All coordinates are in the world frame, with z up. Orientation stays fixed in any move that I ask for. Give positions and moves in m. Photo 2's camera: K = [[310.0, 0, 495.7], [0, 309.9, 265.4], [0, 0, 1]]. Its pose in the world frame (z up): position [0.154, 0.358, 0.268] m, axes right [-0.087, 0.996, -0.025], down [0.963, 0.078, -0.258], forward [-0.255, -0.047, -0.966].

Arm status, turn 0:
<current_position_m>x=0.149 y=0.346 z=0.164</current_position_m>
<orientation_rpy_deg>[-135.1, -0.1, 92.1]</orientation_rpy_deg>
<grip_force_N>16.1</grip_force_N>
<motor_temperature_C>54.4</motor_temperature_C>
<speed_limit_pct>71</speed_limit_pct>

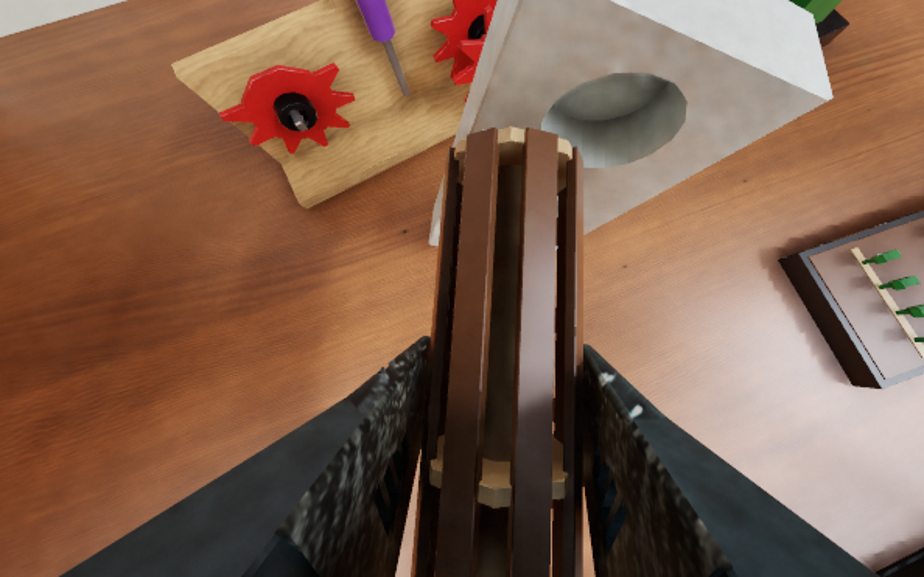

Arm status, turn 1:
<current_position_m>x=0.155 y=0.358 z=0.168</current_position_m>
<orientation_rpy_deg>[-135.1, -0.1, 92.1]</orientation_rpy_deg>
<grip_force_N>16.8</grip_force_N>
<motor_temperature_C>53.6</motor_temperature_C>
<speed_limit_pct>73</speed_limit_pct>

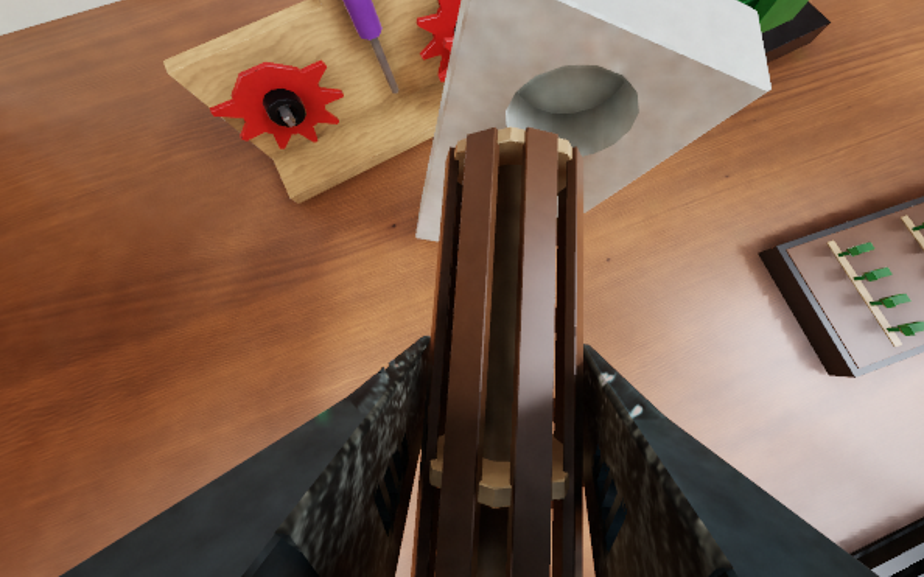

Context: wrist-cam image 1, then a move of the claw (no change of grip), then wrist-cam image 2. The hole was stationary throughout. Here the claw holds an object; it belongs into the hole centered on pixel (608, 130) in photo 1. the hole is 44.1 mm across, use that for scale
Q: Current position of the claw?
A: x=0.155 y=0.358 z=0.168

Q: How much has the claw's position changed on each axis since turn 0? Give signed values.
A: x=0.006 y=0.012 z=0.004

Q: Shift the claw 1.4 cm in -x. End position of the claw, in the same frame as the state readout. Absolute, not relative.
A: x=0.141 y=0.358 z=0.168
